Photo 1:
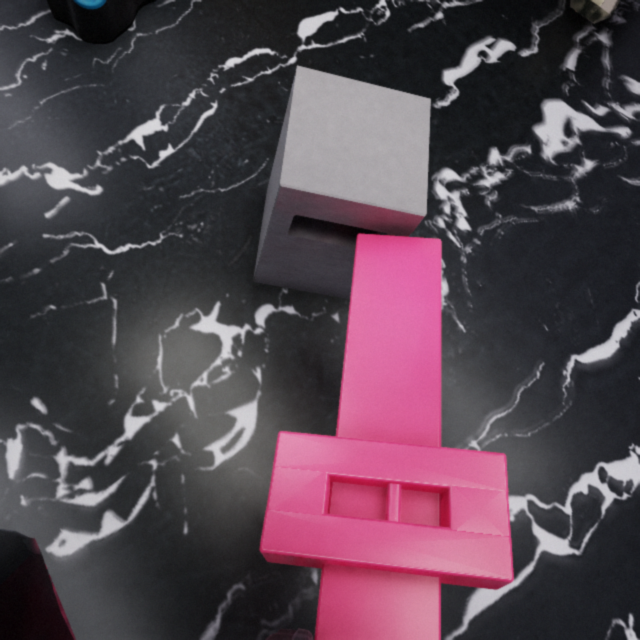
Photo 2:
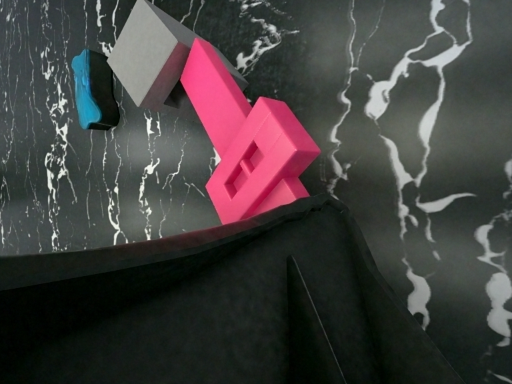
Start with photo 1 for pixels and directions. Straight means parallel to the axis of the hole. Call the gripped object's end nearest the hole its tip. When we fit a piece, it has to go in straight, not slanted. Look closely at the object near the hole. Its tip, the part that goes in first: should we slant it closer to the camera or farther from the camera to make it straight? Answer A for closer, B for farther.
A
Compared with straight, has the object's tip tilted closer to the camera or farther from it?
Farther from the camera.
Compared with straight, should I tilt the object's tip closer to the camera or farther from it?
Closer to the camera.
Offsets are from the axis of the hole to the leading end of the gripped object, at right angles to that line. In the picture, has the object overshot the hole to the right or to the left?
It has overshot to the right.
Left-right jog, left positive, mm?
19.0 mm
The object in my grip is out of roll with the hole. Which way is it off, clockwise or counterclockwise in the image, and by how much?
Counterclockwise, by 16°.
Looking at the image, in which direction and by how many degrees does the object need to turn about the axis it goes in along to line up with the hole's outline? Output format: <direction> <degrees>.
clockwise 16
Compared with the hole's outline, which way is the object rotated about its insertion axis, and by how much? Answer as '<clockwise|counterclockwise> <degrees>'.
counterclockwise 16
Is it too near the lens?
Yes
